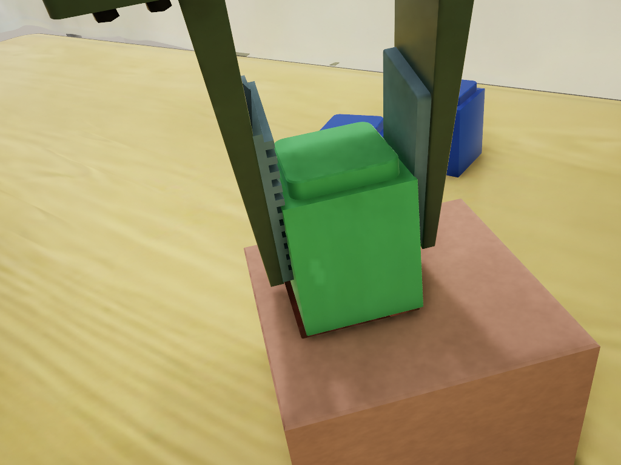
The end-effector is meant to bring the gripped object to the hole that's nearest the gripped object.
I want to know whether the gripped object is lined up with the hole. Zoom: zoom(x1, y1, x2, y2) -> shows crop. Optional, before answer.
zoom(210, 10, 550, 350)
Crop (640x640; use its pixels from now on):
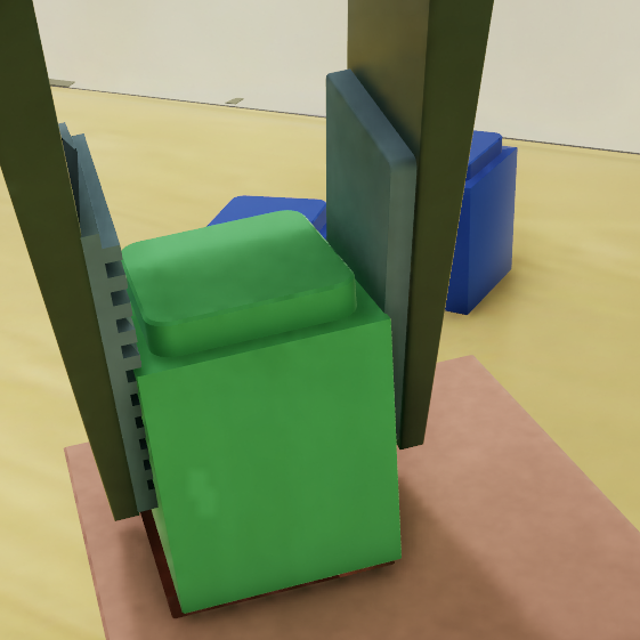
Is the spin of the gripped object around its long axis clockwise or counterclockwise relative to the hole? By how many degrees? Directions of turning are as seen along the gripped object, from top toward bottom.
1 degree clockwise
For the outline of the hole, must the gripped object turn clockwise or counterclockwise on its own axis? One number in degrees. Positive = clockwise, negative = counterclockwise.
-1
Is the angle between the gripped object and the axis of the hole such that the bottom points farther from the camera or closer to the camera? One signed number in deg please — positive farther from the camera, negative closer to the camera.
-1
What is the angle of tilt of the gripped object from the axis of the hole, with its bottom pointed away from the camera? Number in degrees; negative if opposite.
-1
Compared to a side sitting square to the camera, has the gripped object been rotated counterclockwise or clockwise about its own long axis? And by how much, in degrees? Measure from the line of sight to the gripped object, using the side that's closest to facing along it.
11 degrees counterclockwise
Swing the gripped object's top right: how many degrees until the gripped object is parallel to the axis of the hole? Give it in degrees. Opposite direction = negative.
1
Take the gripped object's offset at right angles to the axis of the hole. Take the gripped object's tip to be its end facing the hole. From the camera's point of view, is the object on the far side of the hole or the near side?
The near side
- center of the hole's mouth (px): (254, 521)
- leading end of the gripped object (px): (263, 520)
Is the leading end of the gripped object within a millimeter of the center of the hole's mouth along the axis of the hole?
yes
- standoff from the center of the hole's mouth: 0.8 mm
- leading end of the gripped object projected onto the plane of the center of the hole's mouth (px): (264, 524)
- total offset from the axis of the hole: 1.7 mm
